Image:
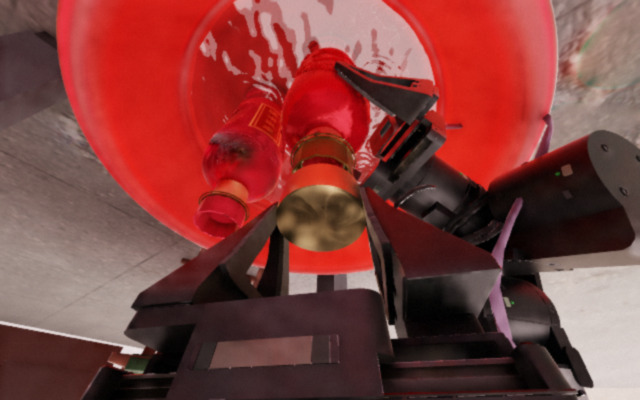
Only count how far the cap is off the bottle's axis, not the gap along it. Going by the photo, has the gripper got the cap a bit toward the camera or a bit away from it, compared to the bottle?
A bit toward the camera, 2.0 mm.

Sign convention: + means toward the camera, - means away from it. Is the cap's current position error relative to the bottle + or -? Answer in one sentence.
The error is +.

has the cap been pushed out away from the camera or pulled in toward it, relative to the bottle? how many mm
pulled in toward the camera, 2.0 mm

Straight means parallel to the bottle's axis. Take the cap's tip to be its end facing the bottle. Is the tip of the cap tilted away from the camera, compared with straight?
Yes

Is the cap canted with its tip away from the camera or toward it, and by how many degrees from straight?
Tip away from the camera, 9°

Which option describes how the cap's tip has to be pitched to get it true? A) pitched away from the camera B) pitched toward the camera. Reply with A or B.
B
